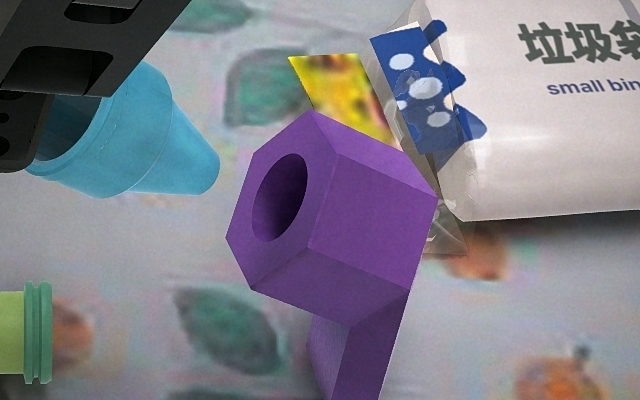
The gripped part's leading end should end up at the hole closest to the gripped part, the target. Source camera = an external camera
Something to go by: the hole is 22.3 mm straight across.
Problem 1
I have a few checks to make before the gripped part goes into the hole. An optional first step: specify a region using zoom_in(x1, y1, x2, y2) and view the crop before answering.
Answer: zoom_in(70, 10, 430, 370)
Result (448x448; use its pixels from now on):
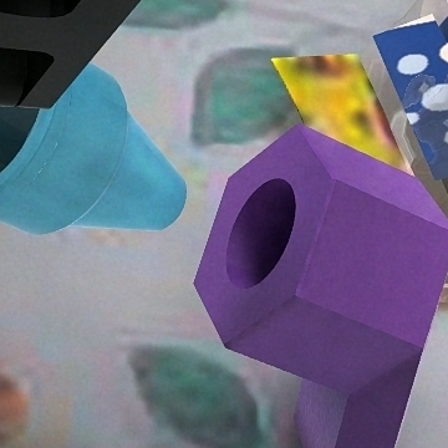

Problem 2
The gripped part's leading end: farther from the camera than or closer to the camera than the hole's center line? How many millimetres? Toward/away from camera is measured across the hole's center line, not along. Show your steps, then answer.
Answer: Leading end at (167,203), hole at (260,233)
Gap along the axis ≈ 21.5 mm
Pushed straight in, it lands at (262,243)
Its miss has a component of 6.0 px closer to the camera
Scale that way ≈ 2.57 px/mm
Offset = 6.0 / 2.57 = 2.3 mm
Answer: Closer, 2.3 mm

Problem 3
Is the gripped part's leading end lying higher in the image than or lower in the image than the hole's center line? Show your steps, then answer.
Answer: Leading end at (167,203), hole at (260,233)
Gap along the axis ≈ 21.5 mm
Pushed straight in, it lands at (262,243)
Its miss has a component of 8.4 px down in the image
Scale that way ≈ 5.29 px/mm
Offset = 8.4 / 5.29 = 1.6 mm
Answer: Lower

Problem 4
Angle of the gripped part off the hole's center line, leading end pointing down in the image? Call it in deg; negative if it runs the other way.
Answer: 3

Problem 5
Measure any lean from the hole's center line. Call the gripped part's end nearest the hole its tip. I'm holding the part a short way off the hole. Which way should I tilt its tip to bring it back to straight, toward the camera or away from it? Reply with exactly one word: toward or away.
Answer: toward

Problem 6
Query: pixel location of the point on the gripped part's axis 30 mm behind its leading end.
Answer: (45,141)

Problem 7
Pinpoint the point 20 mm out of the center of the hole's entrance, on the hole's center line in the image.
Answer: (172,196)

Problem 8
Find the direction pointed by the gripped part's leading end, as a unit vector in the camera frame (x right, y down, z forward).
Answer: [0.66, 0.35, 0.67]
